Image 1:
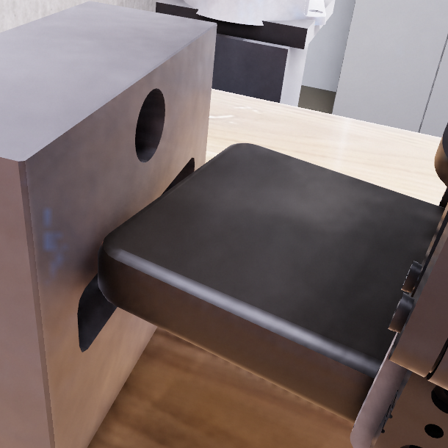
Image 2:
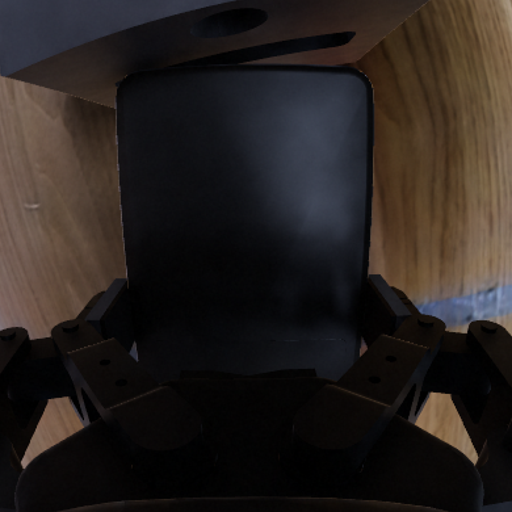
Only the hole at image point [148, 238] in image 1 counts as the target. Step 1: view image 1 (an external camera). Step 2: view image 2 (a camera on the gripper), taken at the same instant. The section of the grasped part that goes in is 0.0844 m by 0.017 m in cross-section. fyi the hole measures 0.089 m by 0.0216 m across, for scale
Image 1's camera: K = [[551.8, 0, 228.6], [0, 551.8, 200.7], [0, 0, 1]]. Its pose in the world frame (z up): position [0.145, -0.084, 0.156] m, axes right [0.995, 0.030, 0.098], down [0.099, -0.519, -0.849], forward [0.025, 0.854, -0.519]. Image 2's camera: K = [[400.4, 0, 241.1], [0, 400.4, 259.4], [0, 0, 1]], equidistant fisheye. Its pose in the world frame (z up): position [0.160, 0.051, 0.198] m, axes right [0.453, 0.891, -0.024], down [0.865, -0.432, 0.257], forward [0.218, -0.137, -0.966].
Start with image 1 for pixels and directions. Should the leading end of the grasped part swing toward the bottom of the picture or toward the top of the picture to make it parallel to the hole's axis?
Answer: down
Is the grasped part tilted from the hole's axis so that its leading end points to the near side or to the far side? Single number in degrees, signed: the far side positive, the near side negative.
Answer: 8
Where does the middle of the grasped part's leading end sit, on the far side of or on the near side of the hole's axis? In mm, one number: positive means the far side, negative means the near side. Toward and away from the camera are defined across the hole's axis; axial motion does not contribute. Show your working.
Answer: Image 1: leading end at [173, 201], hole at [148, 238]
Image 2: leading end at [244, 66], hole at [235, 57]
Let g be the gap along the axis, d the offset away from image 1's camera, and s the offset downward in image 1
s ≈ -13.2 mm
In image 1 it looks 4.7 mm out along the axis: 0.95 g + 0.31 d + 0.01 s = 4.7
In image 2 it looks 2.2 mm across the axis (right is positive): 0.8 d - 0.59 s = 2.2
Solving: g = 7.4 mm, d = -7.0 mm
Answer: -7.0
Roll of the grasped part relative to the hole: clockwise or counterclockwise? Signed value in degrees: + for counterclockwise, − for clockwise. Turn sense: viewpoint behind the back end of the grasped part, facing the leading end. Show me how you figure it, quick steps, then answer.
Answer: Across its leading end, its midline runs from [171, 221] to [175, 180]
Matched to the hole, that would run from [172, 221] to [175, 181]
So it's rolled about 1° clockwise
Answer: -1
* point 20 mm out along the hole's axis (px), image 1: [206, 253]
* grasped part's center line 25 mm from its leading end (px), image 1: [245, 230]
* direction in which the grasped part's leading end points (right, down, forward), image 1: [-0.88, -0.34, 0.34]
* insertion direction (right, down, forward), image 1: [-0.96, -0.23, 0.19]
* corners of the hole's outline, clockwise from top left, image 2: [110, 83], [359, 30], [345, 45], [128, 92]
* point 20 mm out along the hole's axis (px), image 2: [247, 108]
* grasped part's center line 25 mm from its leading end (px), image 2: [245, 140]
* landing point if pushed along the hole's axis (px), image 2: [239, 45]
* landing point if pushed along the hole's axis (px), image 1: [151, 196]
